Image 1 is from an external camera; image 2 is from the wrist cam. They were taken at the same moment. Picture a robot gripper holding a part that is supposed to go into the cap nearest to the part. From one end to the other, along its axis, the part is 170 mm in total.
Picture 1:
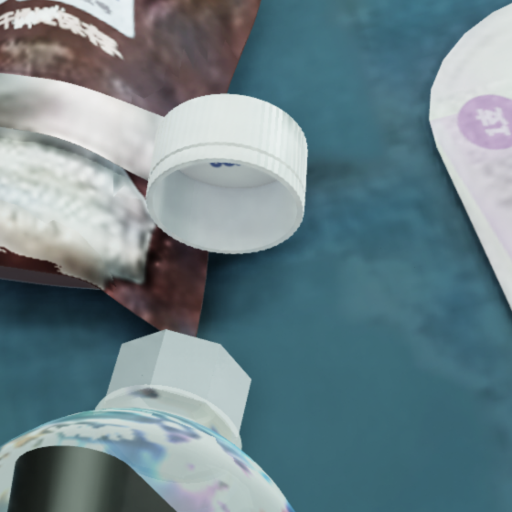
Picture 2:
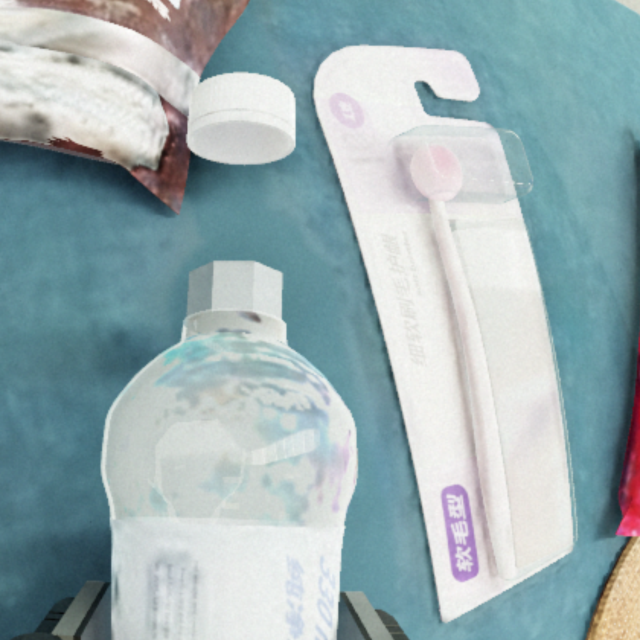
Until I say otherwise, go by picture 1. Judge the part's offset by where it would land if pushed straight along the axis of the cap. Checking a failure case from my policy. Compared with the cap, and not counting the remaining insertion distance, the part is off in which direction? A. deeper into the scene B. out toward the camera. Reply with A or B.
B

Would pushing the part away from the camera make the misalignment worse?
No

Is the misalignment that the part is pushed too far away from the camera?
No

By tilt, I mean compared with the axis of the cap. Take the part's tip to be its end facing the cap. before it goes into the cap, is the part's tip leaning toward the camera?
no

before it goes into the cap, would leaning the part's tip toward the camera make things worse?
no

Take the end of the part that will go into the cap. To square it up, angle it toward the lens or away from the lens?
Toward the lens

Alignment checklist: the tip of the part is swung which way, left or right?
right

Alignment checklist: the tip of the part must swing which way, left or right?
left

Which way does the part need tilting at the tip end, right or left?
Left

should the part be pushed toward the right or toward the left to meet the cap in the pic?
toward the right
